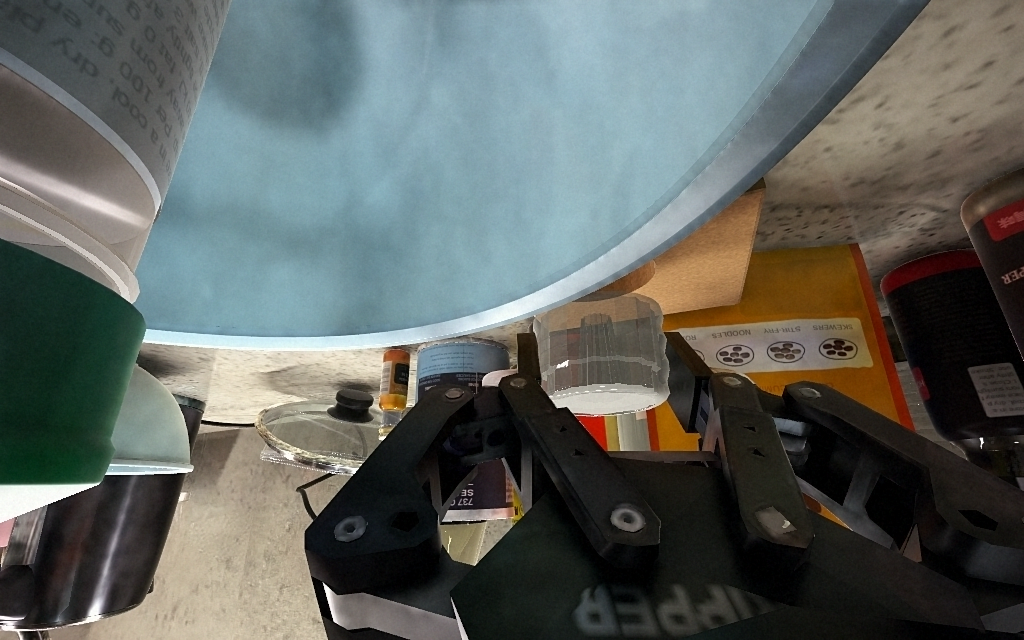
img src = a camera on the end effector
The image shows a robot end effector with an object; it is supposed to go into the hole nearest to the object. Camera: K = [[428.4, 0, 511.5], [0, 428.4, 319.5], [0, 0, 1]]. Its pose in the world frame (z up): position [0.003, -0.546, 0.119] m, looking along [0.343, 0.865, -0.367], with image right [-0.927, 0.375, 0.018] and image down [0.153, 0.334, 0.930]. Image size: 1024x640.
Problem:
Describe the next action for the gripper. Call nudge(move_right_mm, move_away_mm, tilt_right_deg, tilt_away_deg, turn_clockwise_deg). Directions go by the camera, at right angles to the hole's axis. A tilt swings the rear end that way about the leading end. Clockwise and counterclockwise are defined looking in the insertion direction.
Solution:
nudge(0.0, 2.7, 1, 2, 0)
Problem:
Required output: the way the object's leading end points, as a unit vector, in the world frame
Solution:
[-0.01, 0.04, -1.00]
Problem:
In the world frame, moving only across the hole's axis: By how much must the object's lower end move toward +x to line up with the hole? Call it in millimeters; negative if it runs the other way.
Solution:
0.4
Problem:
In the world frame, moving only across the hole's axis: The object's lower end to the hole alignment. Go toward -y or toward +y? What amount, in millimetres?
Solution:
2.6 mm +y
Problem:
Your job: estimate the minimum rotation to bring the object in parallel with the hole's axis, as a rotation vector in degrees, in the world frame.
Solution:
[-2, 0, 0]
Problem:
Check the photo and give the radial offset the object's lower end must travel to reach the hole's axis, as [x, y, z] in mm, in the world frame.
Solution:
[0.4, 2.6, 0.0]
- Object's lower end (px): [596, 318]
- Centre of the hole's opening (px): [592, 277]
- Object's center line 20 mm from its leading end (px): [600, 366]
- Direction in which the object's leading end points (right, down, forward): [0.00, -0.92, 0.40]
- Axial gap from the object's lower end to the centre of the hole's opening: 19.5 mm
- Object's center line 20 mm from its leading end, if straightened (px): [600, 366]
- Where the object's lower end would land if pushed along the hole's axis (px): [591, 274]
